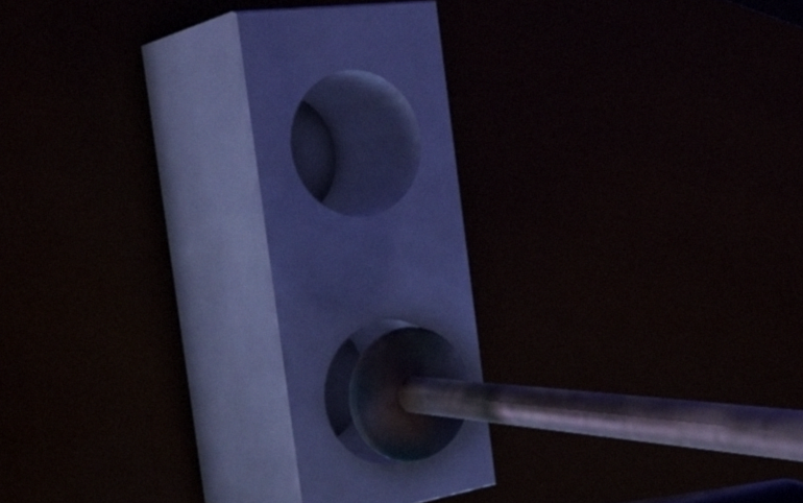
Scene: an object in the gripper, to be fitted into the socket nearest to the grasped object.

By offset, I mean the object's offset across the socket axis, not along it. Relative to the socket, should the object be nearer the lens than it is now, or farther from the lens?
Farther
